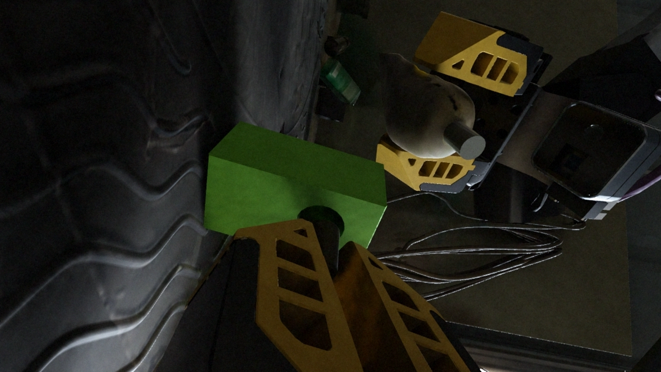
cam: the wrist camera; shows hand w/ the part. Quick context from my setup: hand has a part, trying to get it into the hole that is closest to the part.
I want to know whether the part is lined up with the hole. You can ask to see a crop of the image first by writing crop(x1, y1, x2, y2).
crop(260, 180, 380, 300)
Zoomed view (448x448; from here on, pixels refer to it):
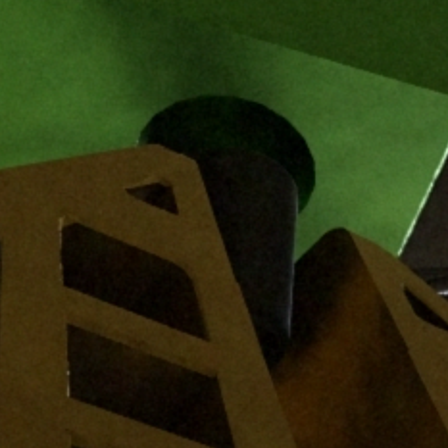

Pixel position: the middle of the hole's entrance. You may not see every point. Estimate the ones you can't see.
[223, 170]

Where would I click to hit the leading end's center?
[228, 192]

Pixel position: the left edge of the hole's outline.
[133, 151]

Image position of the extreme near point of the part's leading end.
[239, 145]

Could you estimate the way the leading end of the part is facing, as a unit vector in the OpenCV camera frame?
[0.03, -0.65, 0.76]

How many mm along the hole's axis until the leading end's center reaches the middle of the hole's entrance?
4.0 mm

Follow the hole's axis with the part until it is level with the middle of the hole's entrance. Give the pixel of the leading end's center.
[233, 167]

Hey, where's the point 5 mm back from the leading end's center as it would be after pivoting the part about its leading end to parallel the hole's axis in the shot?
[222, 225]

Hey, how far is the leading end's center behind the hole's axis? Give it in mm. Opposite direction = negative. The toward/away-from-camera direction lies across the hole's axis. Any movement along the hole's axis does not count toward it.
-0.7

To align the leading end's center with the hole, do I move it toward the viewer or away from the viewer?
Away

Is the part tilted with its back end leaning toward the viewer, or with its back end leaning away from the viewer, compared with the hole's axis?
Away

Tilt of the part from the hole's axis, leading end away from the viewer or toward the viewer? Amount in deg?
Toward, 8°
